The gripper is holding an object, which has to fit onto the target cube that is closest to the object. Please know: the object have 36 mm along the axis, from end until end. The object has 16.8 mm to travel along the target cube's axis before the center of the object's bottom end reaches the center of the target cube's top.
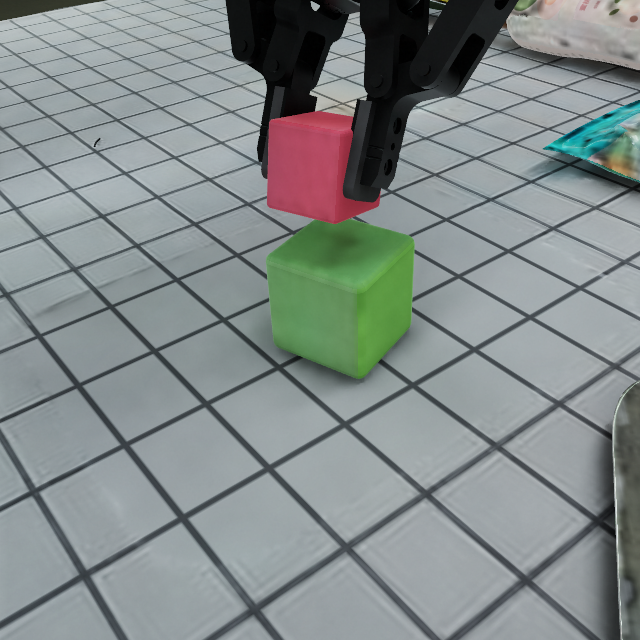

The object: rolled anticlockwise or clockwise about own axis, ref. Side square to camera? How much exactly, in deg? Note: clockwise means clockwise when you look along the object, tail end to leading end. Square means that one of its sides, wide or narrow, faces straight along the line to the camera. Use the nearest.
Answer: clockwise, 32°

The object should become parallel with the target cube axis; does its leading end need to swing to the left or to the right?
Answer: right

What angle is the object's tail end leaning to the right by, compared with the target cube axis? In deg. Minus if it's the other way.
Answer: 5

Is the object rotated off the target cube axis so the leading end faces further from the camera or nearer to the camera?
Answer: nearer

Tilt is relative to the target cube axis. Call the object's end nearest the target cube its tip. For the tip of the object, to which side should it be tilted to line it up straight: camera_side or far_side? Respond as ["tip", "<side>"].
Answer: ["tip", "far_side"]

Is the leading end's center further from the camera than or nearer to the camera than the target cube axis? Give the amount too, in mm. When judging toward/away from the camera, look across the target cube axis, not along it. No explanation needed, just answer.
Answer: further, 2.8 mm

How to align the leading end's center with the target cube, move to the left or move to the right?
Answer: right

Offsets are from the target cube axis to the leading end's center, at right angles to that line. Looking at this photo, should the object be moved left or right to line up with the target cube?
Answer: It should be moved right.

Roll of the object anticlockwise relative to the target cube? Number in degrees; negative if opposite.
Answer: 0

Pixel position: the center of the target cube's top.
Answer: (340, 244)

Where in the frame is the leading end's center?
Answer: (323, 207)

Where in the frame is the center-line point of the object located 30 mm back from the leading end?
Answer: (328, 136)

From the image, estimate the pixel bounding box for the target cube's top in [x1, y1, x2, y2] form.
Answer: [264, 209, 414, 286]

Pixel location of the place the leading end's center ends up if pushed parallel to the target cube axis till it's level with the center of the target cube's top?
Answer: (325, 241)
